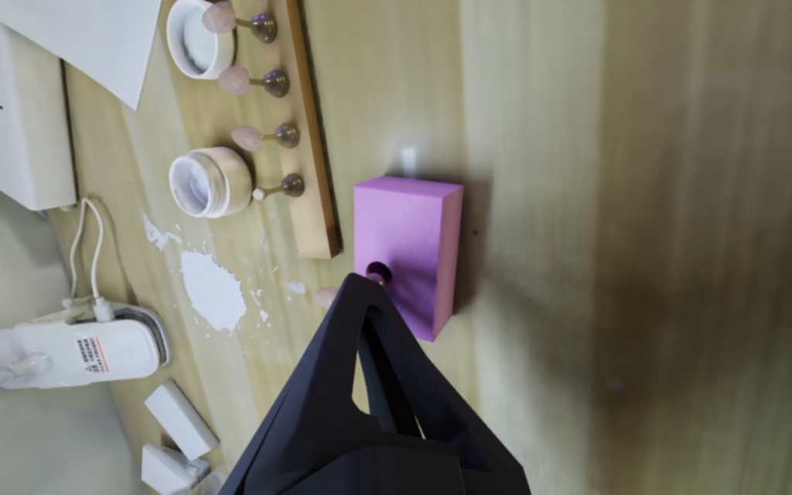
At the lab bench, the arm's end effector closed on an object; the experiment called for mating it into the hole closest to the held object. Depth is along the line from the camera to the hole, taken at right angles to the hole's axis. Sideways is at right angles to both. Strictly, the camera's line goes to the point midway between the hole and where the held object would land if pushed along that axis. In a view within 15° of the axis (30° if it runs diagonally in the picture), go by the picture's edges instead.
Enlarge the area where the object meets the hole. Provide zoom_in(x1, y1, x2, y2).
zoom_in(300, 240, 420, 360)
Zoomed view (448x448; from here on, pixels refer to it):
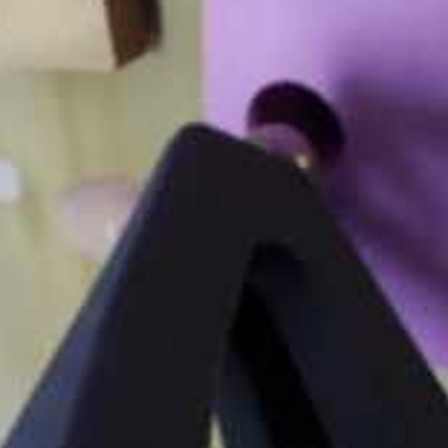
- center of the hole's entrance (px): [294, 133]
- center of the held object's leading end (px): [282, 175]
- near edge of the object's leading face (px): [316, 149]
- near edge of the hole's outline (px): [330, 105]
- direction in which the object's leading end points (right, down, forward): [0.58, -0.10, 0.81]
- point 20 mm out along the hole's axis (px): [194, 209]
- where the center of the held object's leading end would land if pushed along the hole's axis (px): [295, 165]

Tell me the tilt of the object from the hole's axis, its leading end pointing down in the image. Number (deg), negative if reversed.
+14

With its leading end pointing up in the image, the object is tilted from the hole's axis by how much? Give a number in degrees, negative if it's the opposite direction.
-14

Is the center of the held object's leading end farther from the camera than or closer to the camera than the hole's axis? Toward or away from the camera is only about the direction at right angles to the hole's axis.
farther

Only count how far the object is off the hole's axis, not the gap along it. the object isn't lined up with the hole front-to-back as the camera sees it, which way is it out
back, away from the camera
